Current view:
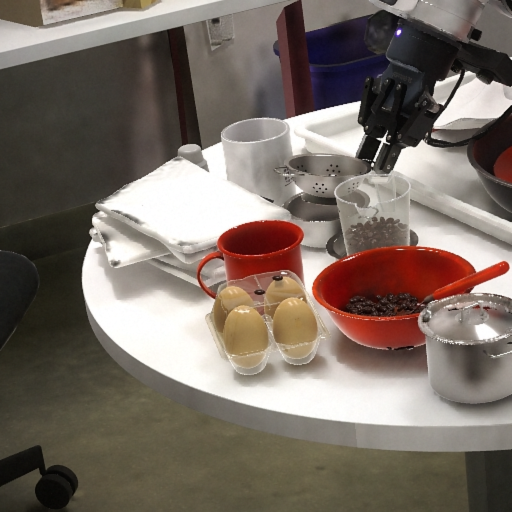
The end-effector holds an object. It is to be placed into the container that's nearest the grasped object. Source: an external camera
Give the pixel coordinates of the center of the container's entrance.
(326, 203)
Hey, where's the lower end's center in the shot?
(325, 198)
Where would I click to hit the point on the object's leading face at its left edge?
(300, 197)
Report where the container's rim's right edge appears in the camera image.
(365, 199)
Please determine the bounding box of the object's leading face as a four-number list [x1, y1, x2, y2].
[301, 192, 350, 205]
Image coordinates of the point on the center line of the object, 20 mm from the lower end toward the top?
(326, 182)
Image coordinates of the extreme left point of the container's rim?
(286, 207)
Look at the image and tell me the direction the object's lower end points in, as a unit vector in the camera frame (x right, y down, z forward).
[-0.05, 0.95, 0.31]
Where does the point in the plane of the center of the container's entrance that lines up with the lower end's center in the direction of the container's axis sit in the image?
(325, 203)
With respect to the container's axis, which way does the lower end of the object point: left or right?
left
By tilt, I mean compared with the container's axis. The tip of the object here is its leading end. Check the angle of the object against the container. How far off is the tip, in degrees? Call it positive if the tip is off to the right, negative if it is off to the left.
-9.3°
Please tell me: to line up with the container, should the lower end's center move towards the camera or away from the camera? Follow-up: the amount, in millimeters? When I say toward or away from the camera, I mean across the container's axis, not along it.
Unclear from this view: probably between 3.0 mm towards and 10.0 mm away. A closer look or another angle would help.
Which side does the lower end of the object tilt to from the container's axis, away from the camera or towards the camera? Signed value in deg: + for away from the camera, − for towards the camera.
-6.6
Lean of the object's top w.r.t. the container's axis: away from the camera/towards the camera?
away
